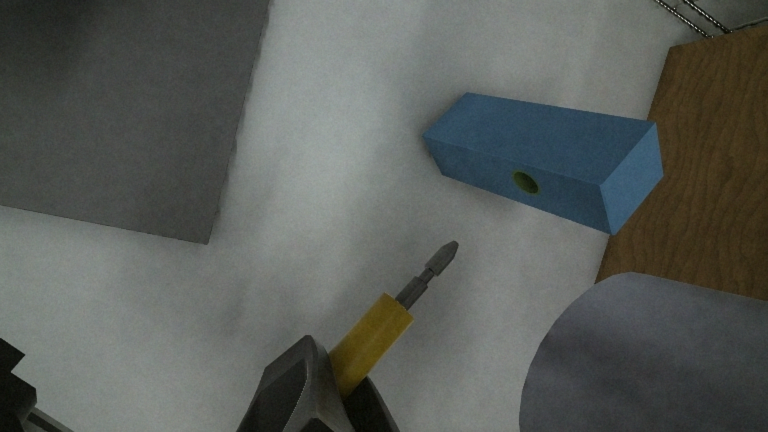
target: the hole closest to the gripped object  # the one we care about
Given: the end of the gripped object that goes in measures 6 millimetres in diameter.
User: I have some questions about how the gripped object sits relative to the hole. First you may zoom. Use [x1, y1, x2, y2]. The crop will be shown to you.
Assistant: [340, 110, 560, 330]
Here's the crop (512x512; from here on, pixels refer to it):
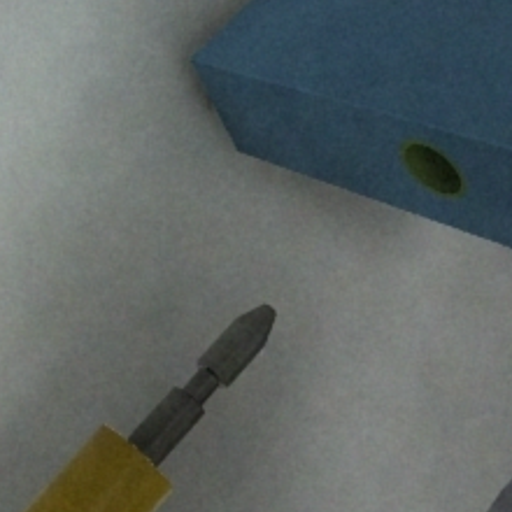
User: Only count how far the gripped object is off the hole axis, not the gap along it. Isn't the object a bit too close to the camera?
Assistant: No
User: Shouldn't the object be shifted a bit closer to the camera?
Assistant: Yes
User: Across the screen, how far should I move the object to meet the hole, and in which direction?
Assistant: 3.5 mm to the right
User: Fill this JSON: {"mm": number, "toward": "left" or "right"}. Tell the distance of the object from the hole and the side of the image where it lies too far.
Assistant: {"mm": 3.5, "toward": "left"}
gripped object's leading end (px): (271, 308)
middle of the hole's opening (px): (432, 169)
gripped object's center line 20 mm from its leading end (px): (182, 407)
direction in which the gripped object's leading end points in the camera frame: [0.67, -0.71, 0.21]
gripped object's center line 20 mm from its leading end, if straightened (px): (181, 404)
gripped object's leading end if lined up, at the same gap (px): (297, 315)
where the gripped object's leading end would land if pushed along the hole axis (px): (402, 167)
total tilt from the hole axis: 4°
